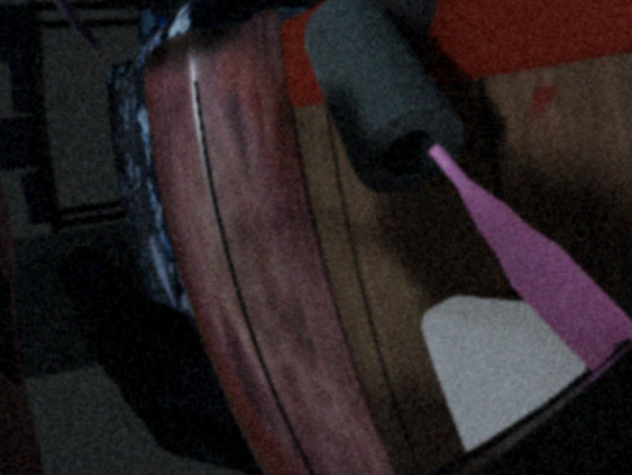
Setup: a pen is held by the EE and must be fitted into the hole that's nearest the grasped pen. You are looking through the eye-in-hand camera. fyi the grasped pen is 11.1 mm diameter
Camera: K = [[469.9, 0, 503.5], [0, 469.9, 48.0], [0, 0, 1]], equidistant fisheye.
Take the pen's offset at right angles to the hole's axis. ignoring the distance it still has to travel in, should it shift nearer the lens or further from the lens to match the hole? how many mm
further from the lens, 3.2 mm
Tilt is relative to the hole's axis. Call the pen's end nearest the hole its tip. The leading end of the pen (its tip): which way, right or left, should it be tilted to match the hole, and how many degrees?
Right, 7°
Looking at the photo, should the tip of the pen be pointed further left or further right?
It should be pointed further right.
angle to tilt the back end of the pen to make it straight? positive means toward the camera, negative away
+13°
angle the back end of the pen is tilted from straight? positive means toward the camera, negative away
-13°
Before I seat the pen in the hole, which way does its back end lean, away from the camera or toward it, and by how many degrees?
Away from the camera, by 13 degrees.
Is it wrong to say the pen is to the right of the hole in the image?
No
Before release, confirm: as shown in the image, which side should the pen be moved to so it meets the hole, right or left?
Left
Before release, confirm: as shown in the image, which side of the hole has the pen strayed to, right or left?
Right
